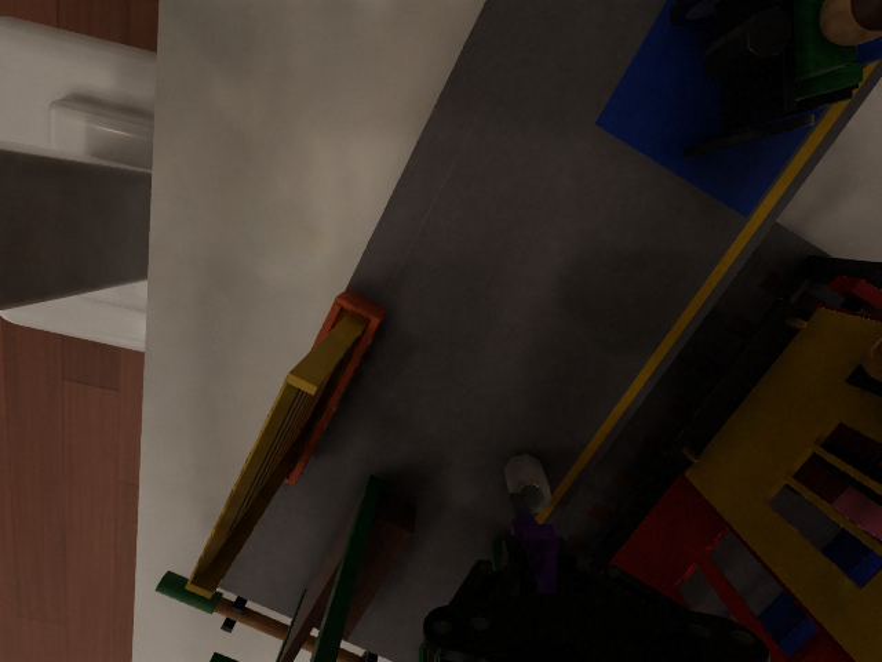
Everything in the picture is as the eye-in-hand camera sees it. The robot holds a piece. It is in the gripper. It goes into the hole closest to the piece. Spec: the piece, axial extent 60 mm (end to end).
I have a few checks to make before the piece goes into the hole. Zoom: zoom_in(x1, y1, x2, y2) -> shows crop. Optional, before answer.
zoom_in(470, 460, 610, 600)
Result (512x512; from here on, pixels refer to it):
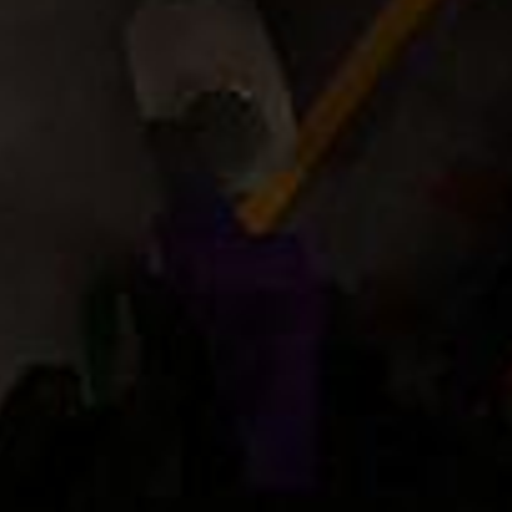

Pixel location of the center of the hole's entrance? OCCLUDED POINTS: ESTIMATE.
(222, 132)

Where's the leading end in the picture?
(164, 135)

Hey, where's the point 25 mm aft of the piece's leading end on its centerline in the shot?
(198, 241)

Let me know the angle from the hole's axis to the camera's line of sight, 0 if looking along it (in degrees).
38

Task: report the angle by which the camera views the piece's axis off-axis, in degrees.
31

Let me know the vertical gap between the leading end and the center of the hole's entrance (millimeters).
7.9

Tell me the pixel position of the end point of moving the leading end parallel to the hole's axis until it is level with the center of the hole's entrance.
(156, 101)

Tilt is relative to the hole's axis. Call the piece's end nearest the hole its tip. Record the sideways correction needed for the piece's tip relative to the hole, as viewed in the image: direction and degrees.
Right, 3°

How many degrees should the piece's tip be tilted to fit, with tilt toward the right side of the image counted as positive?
3°

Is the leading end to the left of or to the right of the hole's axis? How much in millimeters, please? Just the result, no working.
8.3 mm left

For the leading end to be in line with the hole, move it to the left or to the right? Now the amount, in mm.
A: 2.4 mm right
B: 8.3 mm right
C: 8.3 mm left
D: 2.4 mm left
B

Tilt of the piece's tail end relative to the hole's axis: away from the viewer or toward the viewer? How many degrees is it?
7° toward

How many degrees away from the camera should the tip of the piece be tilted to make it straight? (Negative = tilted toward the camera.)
-7°

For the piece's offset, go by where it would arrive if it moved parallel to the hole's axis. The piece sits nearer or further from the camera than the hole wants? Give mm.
Nearer, 7.8 mm.

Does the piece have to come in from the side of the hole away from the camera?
No
